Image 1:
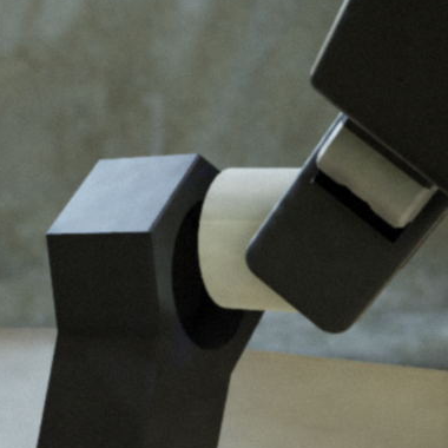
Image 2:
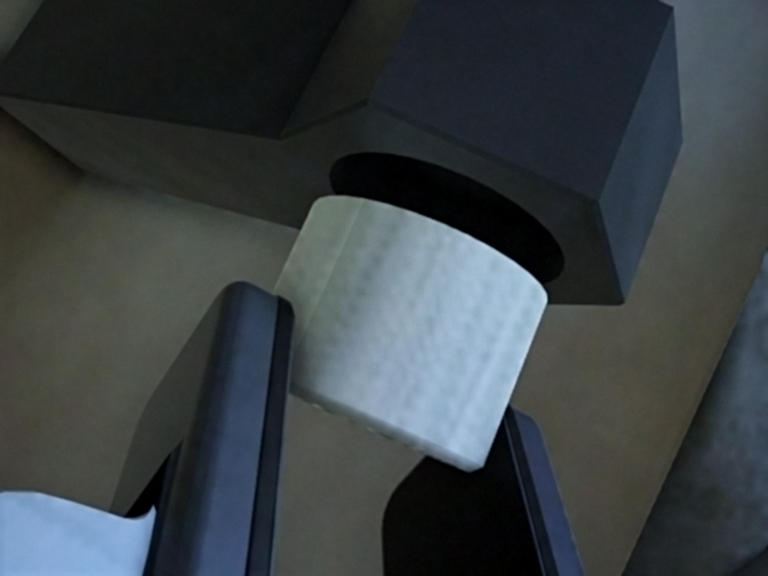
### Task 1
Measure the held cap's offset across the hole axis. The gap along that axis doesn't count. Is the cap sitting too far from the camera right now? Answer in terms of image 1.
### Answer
No
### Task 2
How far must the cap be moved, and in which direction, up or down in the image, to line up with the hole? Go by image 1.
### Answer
6.7 mm down
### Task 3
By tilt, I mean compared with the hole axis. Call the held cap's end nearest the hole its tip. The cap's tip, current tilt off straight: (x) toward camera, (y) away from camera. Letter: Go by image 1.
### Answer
x
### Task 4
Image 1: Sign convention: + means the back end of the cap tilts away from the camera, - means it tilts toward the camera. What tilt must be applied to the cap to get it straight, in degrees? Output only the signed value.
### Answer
-4
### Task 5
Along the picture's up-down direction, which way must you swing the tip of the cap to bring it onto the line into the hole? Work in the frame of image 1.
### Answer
Downward
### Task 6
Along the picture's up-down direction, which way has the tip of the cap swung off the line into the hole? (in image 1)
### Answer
Upward
